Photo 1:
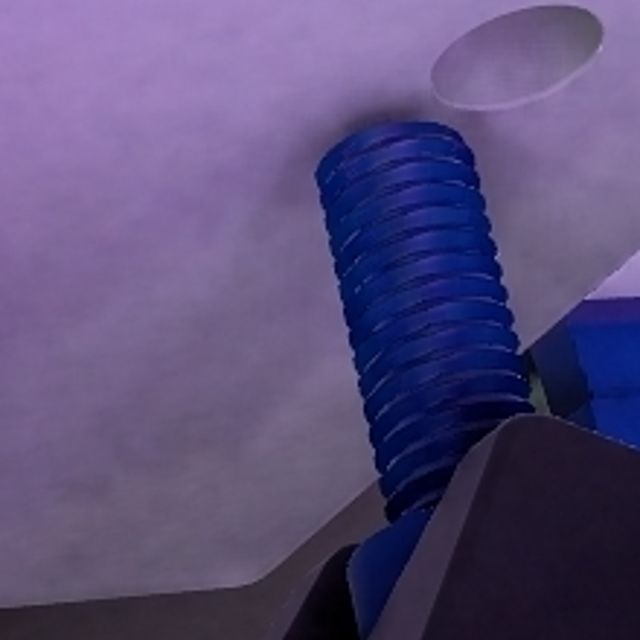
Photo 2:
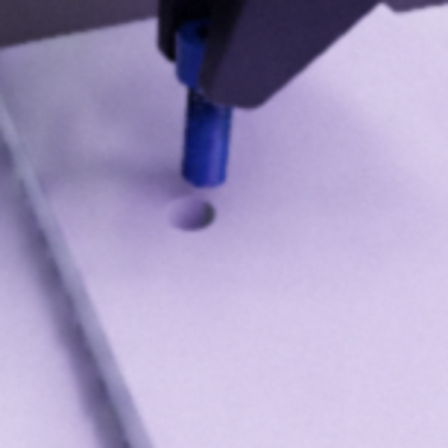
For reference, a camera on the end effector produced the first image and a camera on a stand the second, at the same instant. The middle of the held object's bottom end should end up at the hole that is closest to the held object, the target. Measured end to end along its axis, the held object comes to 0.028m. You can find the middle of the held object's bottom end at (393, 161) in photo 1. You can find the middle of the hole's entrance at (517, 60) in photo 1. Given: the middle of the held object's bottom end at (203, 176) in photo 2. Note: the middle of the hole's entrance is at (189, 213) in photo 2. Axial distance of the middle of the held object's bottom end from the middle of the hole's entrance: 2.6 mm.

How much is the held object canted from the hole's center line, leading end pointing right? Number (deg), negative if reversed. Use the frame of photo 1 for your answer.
3

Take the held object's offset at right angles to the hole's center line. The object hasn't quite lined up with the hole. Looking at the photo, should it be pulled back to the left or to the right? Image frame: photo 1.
It should be pulled back to the right.

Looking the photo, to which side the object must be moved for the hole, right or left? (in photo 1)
Right

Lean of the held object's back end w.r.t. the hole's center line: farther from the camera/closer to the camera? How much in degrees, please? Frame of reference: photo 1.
closer, 1°
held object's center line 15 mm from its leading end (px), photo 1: (460, 430)
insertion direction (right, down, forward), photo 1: [-0.27, -0.87, 0.42]
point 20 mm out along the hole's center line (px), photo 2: (191, 117)
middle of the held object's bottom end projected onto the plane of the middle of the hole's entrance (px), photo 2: (203, 188)
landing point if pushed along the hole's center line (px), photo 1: (379, 118)

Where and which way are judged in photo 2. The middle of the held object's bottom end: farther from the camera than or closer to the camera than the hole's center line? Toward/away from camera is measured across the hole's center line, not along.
farther

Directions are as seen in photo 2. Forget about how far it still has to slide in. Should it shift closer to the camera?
Yes
